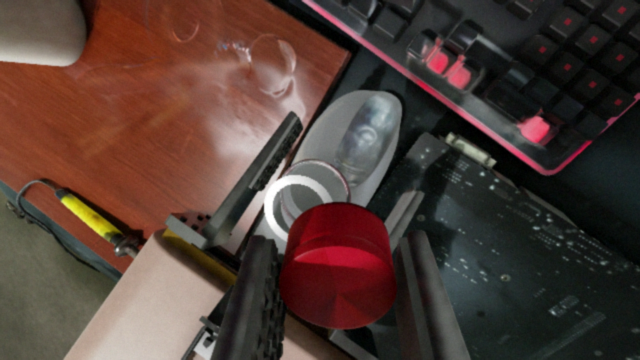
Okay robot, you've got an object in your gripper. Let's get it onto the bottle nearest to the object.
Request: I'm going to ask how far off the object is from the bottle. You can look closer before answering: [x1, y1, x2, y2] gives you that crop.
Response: [180, 50, 490, 360]
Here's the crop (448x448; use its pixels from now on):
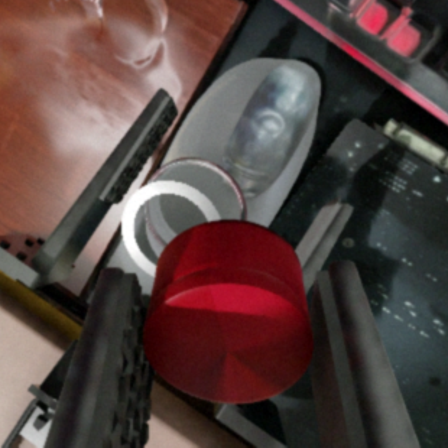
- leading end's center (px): (229, 281)
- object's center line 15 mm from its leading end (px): (228, 338)
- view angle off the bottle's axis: 29°
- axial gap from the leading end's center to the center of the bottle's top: 7.9 mm
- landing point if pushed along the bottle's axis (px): (236, 265)
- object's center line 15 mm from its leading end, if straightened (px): (210, 319)
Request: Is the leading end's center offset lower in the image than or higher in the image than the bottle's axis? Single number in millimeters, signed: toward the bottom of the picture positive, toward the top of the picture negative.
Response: 5.9
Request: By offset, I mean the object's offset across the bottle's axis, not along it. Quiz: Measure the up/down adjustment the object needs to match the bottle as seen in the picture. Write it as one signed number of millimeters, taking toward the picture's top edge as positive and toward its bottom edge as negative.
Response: +5.9 mm
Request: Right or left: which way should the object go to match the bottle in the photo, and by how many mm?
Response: Left, 15.3 mm
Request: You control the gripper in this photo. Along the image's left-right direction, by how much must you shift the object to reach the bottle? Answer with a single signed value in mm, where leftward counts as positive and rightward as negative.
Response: +15.3 mm
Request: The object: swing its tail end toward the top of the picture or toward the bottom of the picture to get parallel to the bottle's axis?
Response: up
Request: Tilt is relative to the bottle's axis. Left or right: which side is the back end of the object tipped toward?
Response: Right
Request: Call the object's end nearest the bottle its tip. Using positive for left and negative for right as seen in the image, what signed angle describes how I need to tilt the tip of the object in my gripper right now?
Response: -12°
